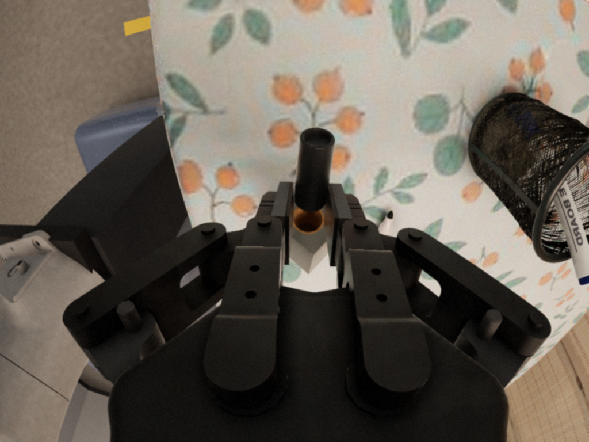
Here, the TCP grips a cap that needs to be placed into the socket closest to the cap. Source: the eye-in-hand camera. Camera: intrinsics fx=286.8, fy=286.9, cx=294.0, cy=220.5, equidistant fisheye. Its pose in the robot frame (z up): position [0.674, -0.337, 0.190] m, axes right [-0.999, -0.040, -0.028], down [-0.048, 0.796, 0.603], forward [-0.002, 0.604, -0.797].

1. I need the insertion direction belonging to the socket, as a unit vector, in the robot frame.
[0.00, 0.90, -0.44]
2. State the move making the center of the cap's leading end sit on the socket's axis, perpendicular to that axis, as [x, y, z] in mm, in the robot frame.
[-0.5, -0.9, -1.7]
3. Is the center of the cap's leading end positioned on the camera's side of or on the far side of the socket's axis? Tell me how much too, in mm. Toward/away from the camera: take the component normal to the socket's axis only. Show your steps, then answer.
Leading end at (310, 199), socket at (308, 218)
Gap along the axis ≈ 23.4 mm
Pushed straight in, it lands at (307, 221)
Its miss has a component of 3.2 px towards the camera
Scale that way ≈ 1.6 px/mm
Offset = 3.2 / 1.6 = 2.0 mm
=> 2.0 mm to the camera's side
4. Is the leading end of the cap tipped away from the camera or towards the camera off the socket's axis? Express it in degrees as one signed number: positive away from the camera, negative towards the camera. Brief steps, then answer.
If it were straight, the cap would be seen about 31° from end-on
It's seen about 42° from end-on
Its rear end leans 42 - 31 = 11° away from the camera, so its leading end points towards the camera
=> -11
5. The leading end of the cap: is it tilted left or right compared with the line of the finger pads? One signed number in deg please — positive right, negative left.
-2
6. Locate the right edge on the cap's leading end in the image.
(325, 202)
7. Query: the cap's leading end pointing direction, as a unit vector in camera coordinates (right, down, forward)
[-0.04, 0.60, 0.80]
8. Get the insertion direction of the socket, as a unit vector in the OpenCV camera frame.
[-0.02, 0.45, 0.89]
